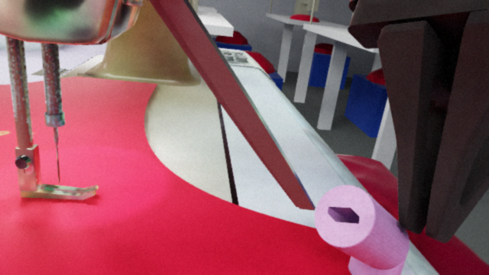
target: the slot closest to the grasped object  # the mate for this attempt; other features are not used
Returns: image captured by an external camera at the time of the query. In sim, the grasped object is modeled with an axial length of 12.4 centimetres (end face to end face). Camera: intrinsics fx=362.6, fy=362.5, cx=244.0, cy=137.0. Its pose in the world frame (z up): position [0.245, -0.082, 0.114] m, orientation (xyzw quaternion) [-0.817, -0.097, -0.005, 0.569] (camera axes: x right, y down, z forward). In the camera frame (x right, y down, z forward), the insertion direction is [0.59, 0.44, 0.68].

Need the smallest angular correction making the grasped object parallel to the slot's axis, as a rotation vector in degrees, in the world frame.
[10, -10, 0]
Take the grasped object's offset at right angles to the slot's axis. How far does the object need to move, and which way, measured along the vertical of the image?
4.3 mm toward the top
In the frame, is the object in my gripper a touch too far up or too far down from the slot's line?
down
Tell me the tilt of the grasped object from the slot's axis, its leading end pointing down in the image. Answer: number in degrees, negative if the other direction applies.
9.9
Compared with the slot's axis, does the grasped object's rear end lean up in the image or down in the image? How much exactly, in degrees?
9.9 deg up
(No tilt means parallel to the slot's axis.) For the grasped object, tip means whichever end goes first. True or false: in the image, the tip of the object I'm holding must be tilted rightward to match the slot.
True
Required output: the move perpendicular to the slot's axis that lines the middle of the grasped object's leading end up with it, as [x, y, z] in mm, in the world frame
[1.3, 2.7, 4.0]
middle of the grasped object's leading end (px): [305, 207]
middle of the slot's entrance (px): [343, 214]
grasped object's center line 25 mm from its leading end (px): [275, 161]
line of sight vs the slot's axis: 28.4 deg
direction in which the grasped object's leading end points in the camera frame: [0.44, 0.62, 0.65]
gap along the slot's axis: 23.7 mm
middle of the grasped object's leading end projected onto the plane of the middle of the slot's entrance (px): [337, 227]
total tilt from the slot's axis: 14.0 deg
